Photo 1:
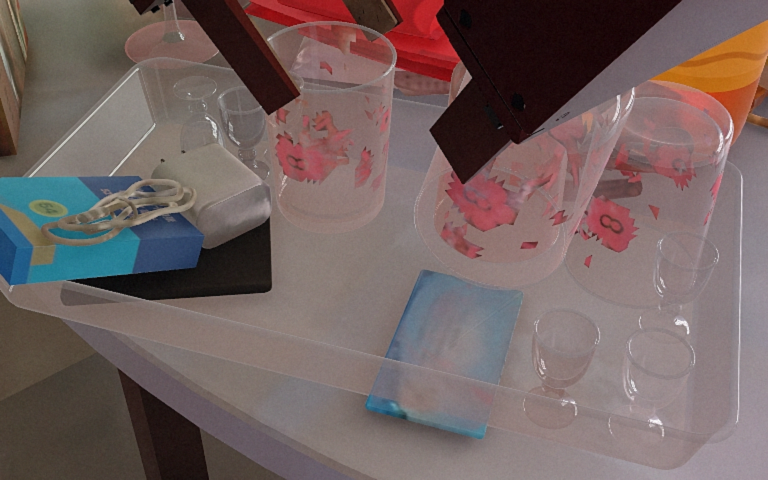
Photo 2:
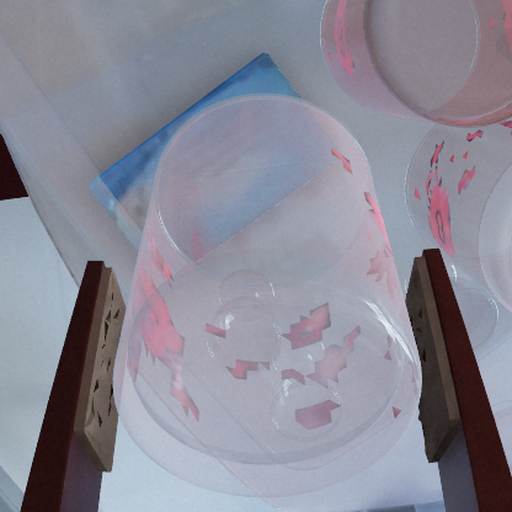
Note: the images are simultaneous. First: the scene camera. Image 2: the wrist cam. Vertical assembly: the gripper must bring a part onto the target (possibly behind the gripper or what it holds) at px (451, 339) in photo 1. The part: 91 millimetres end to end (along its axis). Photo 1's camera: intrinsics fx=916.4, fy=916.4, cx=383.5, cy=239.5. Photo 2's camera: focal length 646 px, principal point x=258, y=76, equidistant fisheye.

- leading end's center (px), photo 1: x=490, y=225
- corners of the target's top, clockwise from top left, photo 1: x=420, y=267, x=525, y=290, x=487, y=425, x=367, y=394
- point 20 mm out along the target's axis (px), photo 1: x=454, y=309
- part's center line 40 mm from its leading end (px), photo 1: x=517, y=163
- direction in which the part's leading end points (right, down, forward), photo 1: [-0.17, 0.59, 0.79]
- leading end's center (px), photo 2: x=263, y=197
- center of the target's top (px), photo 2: x=219, y=167
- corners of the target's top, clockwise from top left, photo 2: x=97, y=175, x=265, y=49, x=345, y=156, x=176, y=277
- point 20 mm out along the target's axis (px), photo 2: x=216, y=175
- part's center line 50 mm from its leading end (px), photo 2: x=265, y=290
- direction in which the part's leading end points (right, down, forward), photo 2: [-0.01, -0.27, 0.96]
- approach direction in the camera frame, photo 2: [0.00, -0.02, 1.00]
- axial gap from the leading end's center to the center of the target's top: 61.0 mm
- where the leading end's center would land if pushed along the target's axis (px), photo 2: x=261, y=166
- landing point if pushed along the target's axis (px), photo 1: x=478, y=323

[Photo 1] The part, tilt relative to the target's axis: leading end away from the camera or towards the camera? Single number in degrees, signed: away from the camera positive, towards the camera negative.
10.5

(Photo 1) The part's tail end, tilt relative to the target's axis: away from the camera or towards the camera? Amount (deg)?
towards, 10.5 degrees

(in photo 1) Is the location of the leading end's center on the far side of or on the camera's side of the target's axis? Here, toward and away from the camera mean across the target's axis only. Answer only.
far side

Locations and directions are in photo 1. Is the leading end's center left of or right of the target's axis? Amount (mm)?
right, 11.8 mm

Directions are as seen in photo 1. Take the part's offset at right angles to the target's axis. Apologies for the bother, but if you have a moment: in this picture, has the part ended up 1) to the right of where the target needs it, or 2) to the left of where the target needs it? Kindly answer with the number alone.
1

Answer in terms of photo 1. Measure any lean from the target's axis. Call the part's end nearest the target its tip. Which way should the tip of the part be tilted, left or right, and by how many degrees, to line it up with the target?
Right, 10.2 degrees

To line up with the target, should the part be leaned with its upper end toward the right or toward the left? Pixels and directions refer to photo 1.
Its upper end should be leaned toward the left.

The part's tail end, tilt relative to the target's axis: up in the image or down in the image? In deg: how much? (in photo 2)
down, 14.6 degrees

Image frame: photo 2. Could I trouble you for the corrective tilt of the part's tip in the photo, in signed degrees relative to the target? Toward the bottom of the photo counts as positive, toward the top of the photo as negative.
+14.6°
